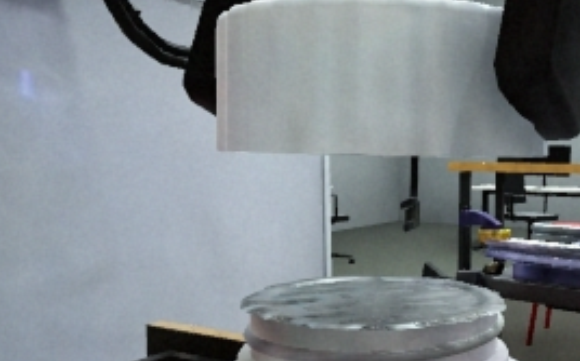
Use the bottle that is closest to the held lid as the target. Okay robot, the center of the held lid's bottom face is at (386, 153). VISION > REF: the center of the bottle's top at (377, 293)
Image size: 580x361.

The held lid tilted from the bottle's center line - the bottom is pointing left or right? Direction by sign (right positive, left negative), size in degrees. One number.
0

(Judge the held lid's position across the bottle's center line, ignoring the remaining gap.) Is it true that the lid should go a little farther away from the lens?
No

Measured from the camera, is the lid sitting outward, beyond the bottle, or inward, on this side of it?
Outward

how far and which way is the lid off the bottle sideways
1.4 mm right

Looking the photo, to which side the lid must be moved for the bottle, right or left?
Left

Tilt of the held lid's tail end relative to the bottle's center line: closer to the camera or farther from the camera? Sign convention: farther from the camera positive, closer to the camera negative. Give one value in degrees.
-1
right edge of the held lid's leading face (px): (542, 155)
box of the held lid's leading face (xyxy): [216, 150, 547, 157]
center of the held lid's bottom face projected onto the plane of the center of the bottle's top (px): (385, 287)
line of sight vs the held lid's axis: 89°
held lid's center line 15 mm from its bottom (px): (386, 57)
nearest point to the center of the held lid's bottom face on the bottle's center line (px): (377, 152)
